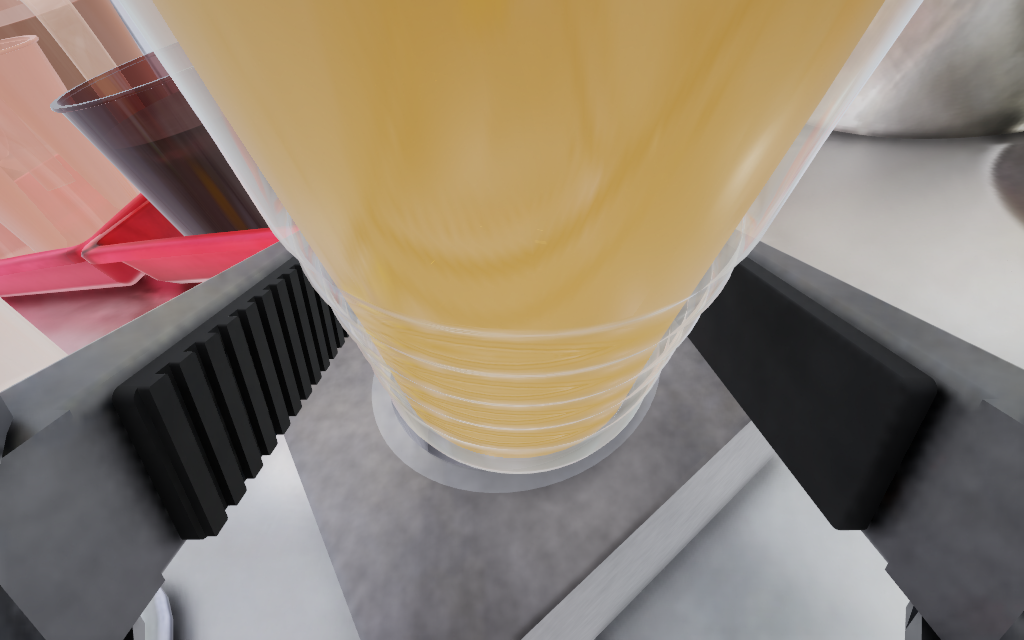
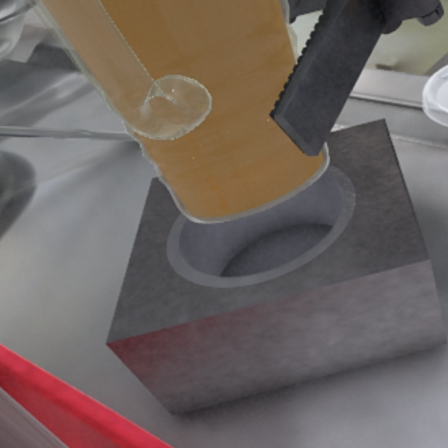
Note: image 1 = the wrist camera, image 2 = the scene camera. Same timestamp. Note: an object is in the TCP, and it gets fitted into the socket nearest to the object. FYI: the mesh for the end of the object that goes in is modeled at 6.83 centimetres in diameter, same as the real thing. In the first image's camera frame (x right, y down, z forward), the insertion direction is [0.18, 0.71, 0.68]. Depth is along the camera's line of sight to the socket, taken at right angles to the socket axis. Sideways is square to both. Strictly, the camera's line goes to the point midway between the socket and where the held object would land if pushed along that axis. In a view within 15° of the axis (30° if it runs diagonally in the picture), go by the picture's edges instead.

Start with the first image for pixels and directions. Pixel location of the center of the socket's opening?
(510, 353)
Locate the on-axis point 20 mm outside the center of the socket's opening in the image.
(496, 301)
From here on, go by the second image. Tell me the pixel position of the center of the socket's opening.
(261, 215)
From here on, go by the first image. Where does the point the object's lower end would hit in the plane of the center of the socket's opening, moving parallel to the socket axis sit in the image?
(522, 374)
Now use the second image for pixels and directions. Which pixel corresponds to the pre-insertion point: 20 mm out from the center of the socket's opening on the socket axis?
(242, 176)
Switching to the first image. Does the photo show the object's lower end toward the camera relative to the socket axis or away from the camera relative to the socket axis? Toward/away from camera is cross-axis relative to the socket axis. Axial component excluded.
toward
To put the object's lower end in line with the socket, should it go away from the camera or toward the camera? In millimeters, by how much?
away, 8.6 mm
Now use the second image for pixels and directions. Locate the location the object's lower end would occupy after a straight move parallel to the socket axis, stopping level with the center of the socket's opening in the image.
(266, 202)
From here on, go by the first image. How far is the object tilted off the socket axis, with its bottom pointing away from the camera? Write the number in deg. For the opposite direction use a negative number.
9
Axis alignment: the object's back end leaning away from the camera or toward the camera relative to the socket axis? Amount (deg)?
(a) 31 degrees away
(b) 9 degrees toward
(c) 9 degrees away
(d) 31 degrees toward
b
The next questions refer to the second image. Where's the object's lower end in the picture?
(258, 186)
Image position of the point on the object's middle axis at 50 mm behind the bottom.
(203, 66)
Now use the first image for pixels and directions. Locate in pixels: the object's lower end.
(516, 352)
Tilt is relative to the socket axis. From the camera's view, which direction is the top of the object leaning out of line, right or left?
Right
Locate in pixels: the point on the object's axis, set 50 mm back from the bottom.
(517, 185)
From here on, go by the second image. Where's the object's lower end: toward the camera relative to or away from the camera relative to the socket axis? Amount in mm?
away, 7.7 mm
